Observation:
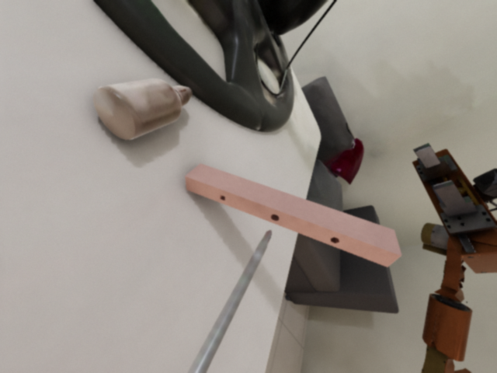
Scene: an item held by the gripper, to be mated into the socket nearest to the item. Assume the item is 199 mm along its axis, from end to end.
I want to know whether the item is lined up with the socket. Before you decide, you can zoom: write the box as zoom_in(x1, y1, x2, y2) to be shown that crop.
zoom_in(230, 180, 330, 280)
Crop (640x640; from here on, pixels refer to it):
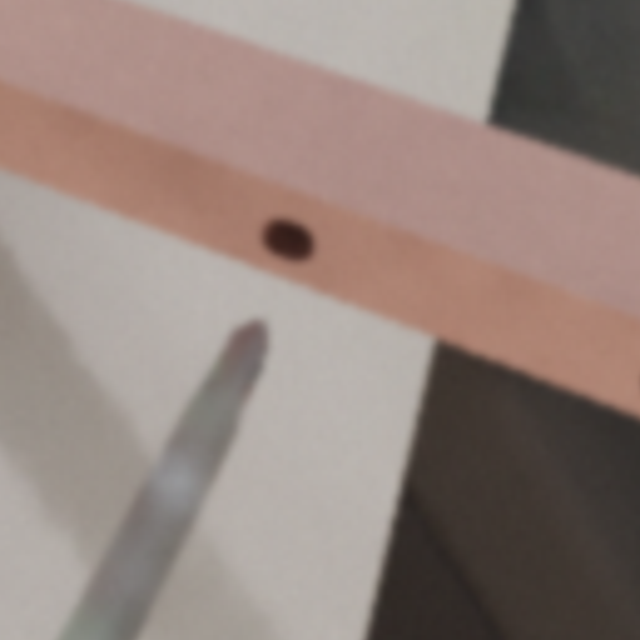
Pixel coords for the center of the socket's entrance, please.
(288, 240)
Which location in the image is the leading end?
(261, 324)
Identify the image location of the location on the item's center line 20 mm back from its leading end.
(199, 443)
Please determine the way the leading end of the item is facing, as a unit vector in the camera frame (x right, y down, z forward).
[0.40, -0.39, 0.83]
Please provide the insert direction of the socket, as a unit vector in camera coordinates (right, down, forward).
[0.37, -0.55, 0.75]
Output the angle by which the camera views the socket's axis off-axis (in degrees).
46°
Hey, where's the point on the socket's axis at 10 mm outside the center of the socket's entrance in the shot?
(264, 301)
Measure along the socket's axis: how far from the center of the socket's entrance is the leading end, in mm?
10 mm
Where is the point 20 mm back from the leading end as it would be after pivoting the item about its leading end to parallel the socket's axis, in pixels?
(205, 470)
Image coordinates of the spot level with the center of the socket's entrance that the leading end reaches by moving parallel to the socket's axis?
(284, 262)
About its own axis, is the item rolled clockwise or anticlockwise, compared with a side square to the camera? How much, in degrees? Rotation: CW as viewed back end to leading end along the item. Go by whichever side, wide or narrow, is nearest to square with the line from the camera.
Unclear from this view: somewhere between 9° clockwise and 27° anticlockwise. A closer look or another angle would help.
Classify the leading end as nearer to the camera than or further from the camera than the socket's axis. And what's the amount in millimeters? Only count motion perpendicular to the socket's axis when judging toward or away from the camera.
Further, 4 mm
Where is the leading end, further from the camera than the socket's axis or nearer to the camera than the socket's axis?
Further
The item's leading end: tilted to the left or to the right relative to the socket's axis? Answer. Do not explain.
Right
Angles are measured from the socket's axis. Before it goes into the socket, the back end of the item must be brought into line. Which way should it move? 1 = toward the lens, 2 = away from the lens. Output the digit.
2
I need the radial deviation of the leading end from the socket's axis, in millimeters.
4 mm
